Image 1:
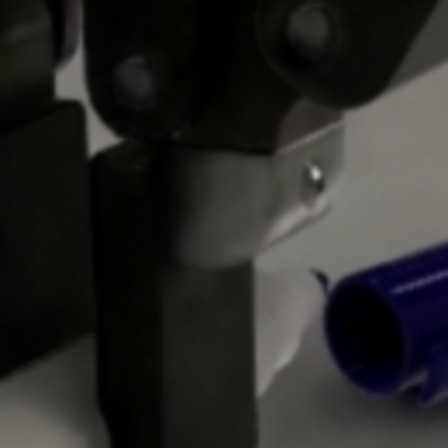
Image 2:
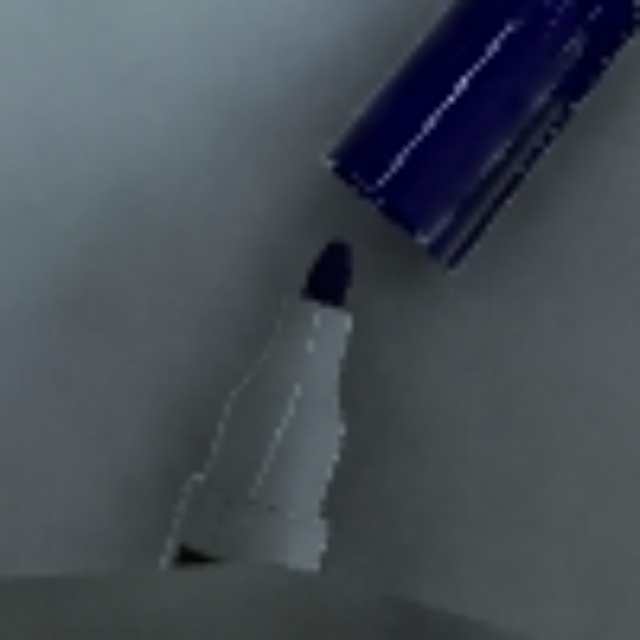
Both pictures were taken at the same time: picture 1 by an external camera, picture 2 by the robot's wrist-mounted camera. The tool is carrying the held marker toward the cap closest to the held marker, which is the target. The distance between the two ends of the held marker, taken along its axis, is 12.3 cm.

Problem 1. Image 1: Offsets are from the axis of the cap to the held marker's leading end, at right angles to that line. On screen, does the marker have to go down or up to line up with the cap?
Down
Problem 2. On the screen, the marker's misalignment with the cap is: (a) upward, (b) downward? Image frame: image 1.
(a) upward
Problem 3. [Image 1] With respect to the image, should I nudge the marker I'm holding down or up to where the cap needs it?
down
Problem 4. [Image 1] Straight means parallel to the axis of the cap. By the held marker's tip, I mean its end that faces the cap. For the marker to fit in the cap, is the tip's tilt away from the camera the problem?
Yes
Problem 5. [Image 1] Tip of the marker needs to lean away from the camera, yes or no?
No
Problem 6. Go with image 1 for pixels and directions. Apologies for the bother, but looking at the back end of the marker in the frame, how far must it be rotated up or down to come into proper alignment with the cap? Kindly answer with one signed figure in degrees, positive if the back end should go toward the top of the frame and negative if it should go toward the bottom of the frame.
+5°
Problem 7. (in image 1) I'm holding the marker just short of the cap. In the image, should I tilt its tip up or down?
Down
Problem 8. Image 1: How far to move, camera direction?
3.1 mm away from the camera.
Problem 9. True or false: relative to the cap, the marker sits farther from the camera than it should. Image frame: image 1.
False
